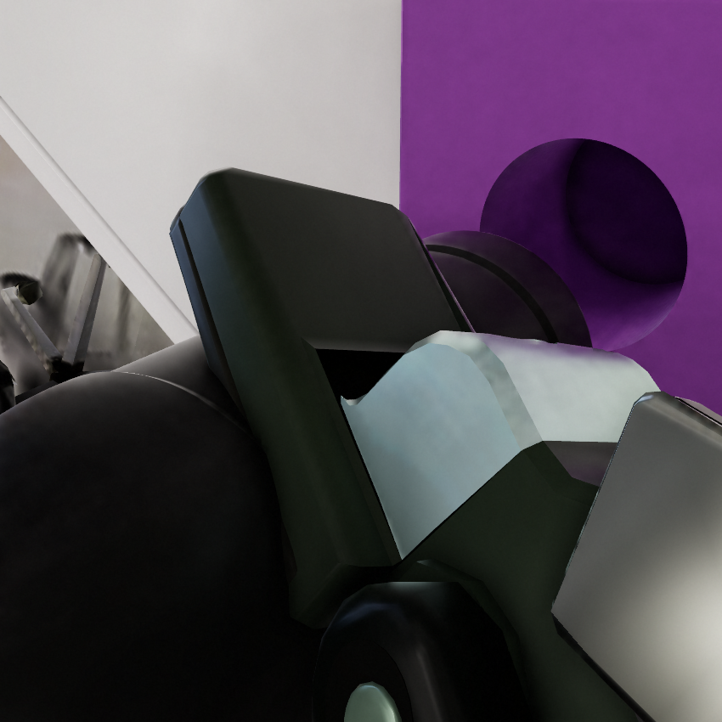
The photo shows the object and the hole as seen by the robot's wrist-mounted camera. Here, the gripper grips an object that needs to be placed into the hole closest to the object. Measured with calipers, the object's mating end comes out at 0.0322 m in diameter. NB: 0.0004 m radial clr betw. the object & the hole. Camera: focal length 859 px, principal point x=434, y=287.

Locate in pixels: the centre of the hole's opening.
x=577, y=248
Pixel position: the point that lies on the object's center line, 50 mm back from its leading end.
x=229, y=534
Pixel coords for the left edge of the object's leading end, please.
x=374, y=328
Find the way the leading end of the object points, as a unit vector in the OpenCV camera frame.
[0.44, -0.23, 0.87]
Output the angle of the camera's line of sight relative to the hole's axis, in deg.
25.1°
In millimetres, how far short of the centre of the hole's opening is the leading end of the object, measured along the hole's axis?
25.2 mm
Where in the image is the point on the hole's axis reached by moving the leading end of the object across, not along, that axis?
x=506, y=298
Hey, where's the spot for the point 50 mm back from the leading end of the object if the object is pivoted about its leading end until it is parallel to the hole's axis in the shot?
x=207, y=556
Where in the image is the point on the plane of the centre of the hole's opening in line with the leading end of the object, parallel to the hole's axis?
x=552, y=293
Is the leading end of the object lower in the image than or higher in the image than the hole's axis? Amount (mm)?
lower, 7.6 mm
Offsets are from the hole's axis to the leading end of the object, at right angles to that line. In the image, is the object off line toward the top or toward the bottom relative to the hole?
Toward the bottom
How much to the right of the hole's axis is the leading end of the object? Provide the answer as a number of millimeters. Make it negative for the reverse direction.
-3.6
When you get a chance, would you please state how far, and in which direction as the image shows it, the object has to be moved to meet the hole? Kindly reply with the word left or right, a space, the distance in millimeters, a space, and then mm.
right 3.6 mm
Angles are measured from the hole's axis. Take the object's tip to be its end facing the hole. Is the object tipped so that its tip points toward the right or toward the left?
Its tip points toward the left.
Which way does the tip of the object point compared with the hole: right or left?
Left
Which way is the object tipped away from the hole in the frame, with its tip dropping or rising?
dropping
